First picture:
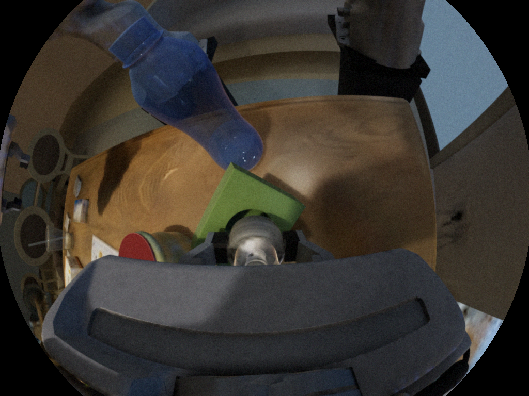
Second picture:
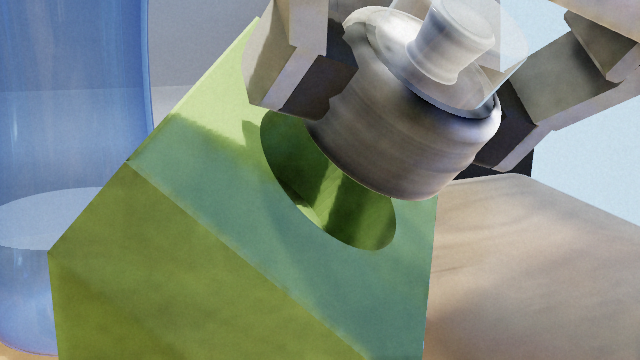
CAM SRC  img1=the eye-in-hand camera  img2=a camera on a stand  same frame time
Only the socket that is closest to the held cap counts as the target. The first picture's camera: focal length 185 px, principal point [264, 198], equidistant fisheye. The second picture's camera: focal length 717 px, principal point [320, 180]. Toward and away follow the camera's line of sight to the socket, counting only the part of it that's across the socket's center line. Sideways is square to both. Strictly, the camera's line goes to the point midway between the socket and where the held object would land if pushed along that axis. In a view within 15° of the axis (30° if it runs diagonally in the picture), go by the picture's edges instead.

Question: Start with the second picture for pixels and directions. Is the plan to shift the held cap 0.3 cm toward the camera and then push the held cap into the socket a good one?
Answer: Not yet. Swing the held cap's rear end 8 deg down in the image and 8 deg away from the camera, pivoting on its leading end. Then make that move, and slide it straight in.
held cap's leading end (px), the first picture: [255, 237]
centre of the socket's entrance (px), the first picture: [249, 231]
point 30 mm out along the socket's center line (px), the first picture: [257, 253]
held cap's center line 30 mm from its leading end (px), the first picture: [256, 262]
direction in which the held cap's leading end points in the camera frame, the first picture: [-0.06, -0.35, 0.93]
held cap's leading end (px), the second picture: [372, 135]
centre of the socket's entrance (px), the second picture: [331, 174]
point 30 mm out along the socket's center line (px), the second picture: [423, 91]
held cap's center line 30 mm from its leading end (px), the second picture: [450, 36]
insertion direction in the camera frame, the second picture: [-0.65, 0.59, 0.48]
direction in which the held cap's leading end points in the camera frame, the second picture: [-0.49, 0.64, 0.59]
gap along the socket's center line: 1.3 cm
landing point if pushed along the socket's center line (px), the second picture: [334, 170]
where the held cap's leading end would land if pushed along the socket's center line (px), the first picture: [251, 229]
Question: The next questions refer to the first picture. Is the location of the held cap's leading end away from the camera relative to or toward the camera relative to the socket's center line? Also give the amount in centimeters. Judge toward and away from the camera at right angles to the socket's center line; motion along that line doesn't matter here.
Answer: toward, 0.2 cm
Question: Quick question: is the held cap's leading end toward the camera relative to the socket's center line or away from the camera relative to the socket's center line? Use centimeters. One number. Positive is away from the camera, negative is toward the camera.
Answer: -0.2
